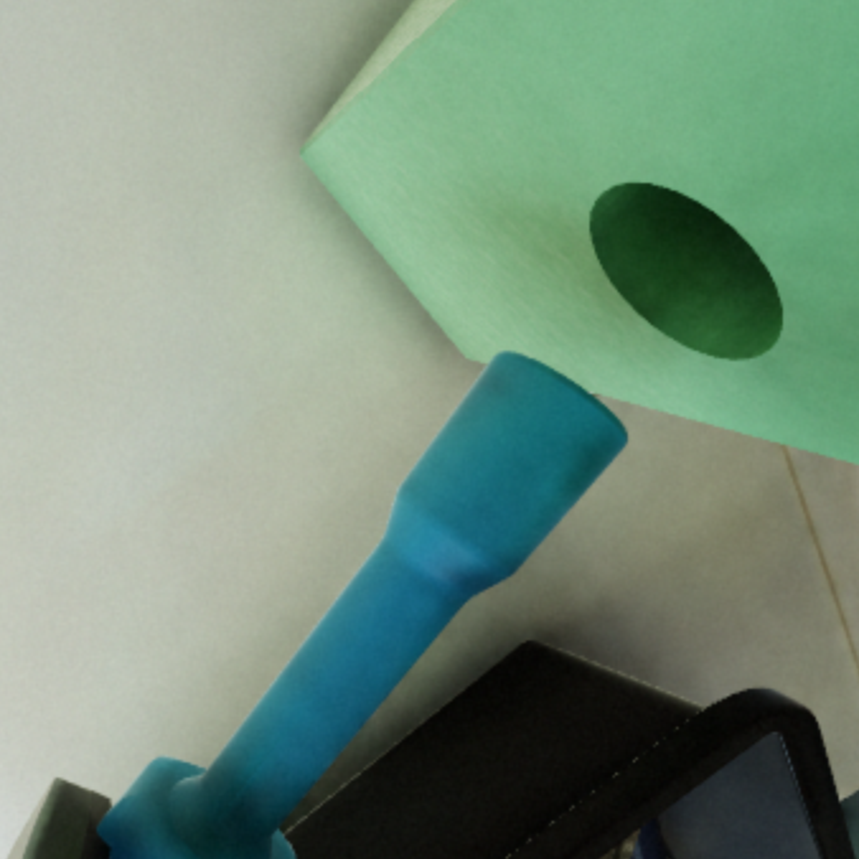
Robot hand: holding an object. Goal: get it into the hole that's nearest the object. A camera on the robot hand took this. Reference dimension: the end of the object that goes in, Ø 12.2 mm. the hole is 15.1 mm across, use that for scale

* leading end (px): x=563, y=394
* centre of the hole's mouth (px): x=677, y=277
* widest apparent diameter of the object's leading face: 161 px
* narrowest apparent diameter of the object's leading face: 34 px
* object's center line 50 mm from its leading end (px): x=221, y=819
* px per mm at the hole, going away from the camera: 8.2
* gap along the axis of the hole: 0.85 cm
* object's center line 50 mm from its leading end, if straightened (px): x=159, y=789
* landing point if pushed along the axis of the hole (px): x=656, y=302

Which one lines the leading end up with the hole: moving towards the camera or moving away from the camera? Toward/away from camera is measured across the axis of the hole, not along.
towards

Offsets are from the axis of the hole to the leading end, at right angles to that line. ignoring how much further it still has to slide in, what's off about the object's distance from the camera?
it's too far

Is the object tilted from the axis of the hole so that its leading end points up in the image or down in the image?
up

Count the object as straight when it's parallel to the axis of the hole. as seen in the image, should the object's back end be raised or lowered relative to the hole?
it should be raised.

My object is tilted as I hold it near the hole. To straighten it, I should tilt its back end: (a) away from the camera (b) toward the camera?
b

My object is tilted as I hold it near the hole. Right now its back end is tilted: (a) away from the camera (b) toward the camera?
a
